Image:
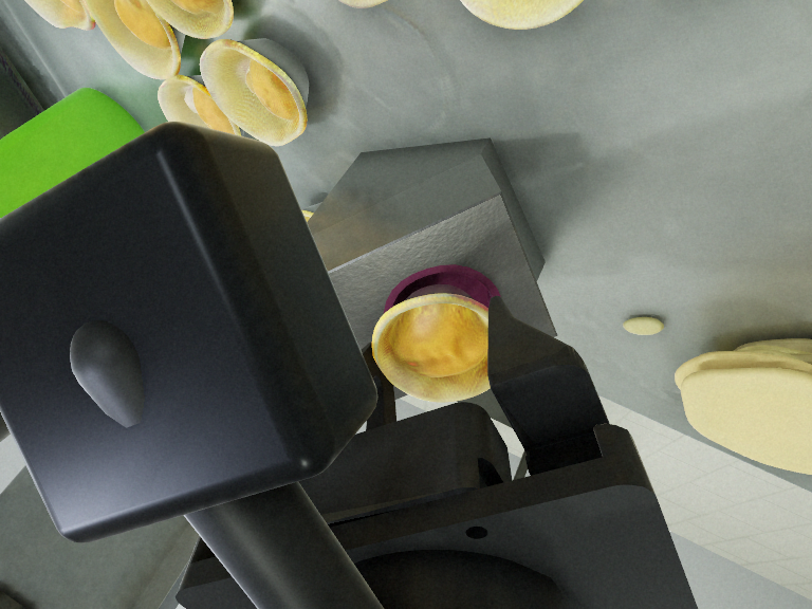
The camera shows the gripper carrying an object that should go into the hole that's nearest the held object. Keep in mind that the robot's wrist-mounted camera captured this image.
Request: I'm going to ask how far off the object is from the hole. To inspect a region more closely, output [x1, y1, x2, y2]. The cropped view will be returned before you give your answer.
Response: [330, 190, 550, 410]
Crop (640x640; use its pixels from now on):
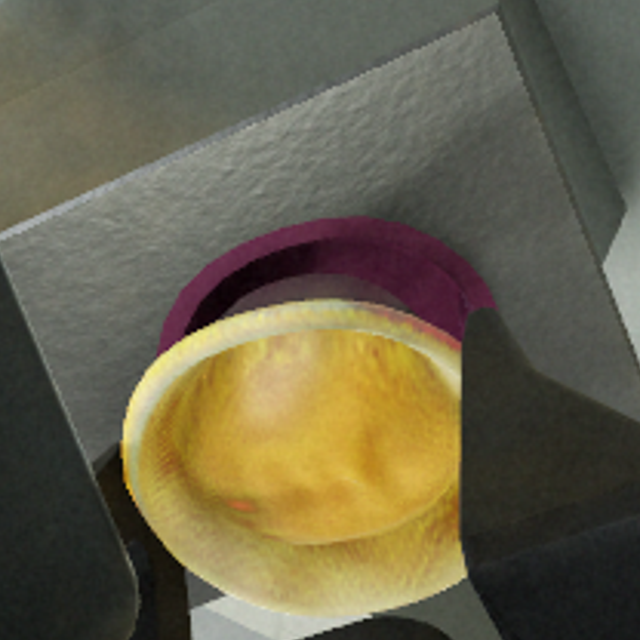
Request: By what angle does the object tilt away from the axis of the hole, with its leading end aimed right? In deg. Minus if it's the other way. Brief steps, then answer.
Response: Leading end at (319, 364)
20 mm back along its center line: (321, 456)
If it were straight, that would be at (340, 459)
The difference has a component of 17.3 px left
At about 7.8 px/mm, that's 17.3 / 7.8 = 2.2 mm
Its tail end leans asin(2.2 / 20) = 6° that way, so its leading end points right
So: +6
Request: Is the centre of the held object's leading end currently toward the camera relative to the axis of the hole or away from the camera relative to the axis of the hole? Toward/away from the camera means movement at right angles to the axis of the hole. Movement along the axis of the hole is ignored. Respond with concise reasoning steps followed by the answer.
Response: Leading end at (319, 364), hole at (329, 368)
Gap along the axis ≈ 6.8 mm
Pushed straight in, it lands at (313, 335)
Its miss has a component of 35.3 px toward the camera
Scale that way ≈ 5.48 px/mm
Offset = 35.3 / 5.48 = 6.4 mm
So: Toward
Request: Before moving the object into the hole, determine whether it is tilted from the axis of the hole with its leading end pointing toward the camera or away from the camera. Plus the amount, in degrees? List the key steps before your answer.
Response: If it were straight, the object would be seen about 38° from end-on
It's seen about 36° from end-on
Its tail end leans 38 - 36 = 2° toward the camera, so its leading end points away from the camera
So: Away, 2°
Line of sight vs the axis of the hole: 39°
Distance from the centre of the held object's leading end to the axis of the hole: 6.6 mm
